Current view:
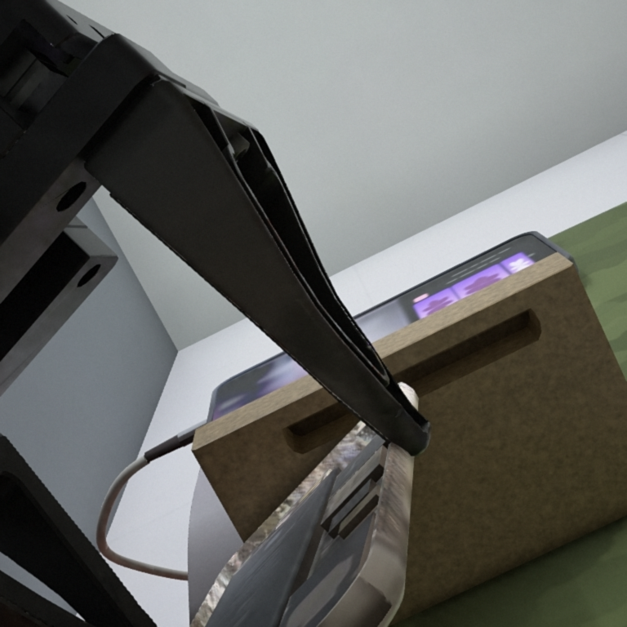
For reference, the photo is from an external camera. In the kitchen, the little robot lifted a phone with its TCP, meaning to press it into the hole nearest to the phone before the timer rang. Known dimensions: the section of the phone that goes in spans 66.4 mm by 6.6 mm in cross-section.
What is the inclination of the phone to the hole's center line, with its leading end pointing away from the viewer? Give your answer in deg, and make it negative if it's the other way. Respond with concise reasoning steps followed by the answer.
Leading end at [321, 479]
50 mm back along its center line: [295, 544]
If it were straight, that would be at [330, 575]
The difference has a component of 34.9 px toward the viewer
At about 4.61 px/mm, that's 34.9 / 4.61 = 7.6 mm
Its back end leans asin(7.6 / 50) = 9° that way, so its leading end points away from the viewer
Answer: 9
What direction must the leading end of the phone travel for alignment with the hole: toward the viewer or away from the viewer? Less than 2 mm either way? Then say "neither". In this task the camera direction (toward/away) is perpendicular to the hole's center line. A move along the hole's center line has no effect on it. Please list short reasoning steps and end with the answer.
Leading end at [321, 479], hole at [412, 383]
Gap along the axis ≈ 2.2 mm
Pushed straight in, it lands at [321, 475]
Its miss has a component of 70.2 px away from the viewer
Scale that way ≈ 3.86 px/mm
Offset = 70.2 / 3.86 = 18.2 mm
Answer: Toward
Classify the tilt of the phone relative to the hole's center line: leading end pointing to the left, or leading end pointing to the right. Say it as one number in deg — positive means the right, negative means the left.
6
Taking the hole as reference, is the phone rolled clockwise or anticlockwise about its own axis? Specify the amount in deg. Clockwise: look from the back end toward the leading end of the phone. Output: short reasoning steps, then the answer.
Across its leading end, its midline runs from [312, 470] to [330, 487]
Matched to the hole, that would run from [316, 468] to [326, 489]
So it's rolled about 21° anticlockwise
Answer: 21° anticlockwise
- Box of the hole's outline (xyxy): [279, 306, 546, 458]
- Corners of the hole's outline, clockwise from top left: [279, 430], [532, 306], [546, 336], [294, 458]
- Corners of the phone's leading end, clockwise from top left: [389, 388], [408, 405], [254, 566], [236, 550]
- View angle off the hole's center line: 19°
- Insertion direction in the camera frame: [-0.03, -0.24, 0.97]
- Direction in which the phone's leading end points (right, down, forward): [0.11, -0.11, 0.99]
